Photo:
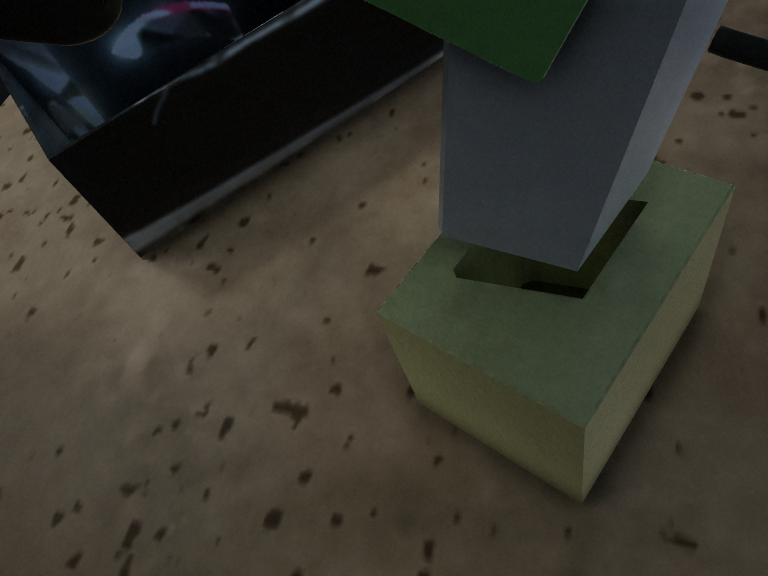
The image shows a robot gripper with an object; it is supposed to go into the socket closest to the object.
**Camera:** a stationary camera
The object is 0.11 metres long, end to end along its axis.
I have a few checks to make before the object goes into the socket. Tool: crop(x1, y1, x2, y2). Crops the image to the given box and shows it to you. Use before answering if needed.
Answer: crop(260, 0, 690, 430)
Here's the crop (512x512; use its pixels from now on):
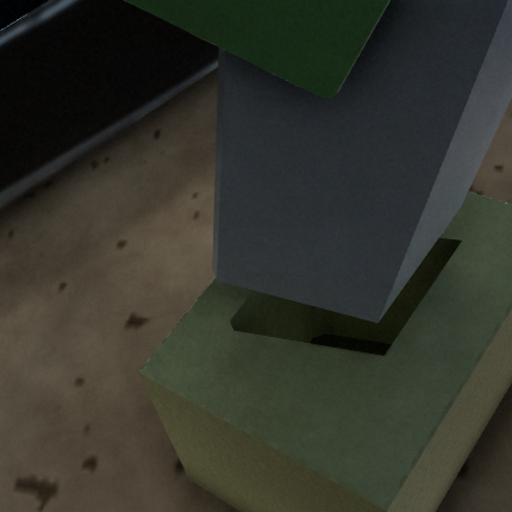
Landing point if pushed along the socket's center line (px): (339, 299)
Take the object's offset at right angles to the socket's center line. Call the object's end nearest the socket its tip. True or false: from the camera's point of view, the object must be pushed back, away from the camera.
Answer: True
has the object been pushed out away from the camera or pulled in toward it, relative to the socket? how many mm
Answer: pulled in toward the camera, 3.6 mm
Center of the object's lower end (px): (336, 240)
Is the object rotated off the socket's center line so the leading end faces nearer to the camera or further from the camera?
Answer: Further
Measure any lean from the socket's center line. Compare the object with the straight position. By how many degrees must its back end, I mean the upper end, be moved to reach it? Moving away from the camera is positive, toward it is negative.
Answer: +4°
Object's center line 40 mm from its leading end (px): (388, 40)
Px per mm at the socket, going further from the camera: 4.2
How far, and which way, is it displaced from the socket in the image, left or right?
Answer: 0.8 mm left
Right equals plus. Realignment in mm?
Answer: 0.8 mm
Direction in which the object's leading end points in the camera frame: [0.06, 0.50, 0.87]
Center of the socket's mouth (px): (342, 283)
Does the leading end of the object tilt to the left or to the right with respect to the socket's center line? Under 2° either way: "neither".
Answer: Left
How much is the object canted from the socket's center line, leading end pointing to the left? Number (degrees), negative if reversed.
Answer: 11
